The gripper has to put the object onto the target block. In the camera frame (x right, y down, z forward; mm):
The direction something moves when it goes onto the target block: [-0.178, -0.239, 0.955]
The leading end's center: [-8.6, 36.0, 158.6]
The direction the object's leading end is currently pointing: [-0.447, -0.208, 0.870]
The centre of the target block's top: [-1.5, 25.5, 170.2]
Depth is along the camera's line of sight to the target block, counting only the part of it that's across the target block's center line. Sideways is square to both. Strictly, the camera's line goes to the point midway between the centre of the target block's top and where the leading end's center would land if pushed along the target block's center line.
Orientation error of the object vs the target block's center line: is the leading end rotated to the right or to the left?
left
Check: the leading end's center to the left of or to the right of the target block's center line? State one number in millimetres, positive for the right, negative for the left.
-11
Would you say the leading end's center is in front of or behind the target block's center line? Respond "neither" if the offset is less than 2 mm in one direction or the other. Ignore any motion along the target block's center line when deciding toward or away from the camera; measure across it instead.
behind
